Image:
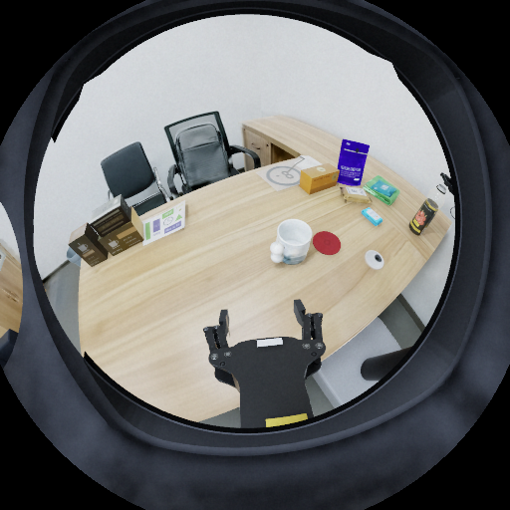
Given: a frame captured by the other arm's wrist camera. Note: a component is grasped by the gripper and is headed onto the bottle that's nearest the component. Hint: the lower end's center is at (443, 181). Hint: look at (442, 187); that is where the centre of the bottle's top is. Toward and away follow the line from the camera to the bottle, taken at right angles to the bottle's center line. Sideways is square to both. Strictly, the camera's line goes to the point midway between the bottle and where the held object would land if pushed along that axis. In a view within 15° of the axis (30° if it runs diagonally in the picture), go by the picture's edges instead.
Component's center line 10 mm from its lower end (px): (446, 179)
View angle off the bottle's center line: 73 degrees
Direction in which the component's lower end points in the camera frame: [-0.41, 0.28, 0.87]
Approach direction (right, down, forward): [0.05, 0.56, 0.82]
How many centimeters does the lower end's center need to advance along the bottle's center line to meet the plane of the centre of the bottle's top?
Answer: Unclear at this size: probably 0.00 to 6.00 cm. A closer look would help.
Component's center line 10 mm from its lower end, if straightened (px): (445, 178)
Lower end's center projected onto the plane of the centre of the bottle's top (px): (441, 185)
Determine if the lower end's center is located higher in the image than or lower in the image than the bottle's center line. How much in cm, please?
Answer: Unclear from this view: somewhere between 1.30 cm higher and 0.20 cm lower. I'd look again from closer, or from another side.
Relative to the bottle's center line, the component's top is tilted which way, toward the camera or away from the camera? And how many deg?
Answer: Away, 16 degrees
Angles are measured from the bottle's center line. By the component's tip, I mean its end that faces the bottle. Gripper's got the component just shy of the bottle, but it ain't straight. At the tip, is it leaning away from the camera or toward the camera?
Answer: Toward
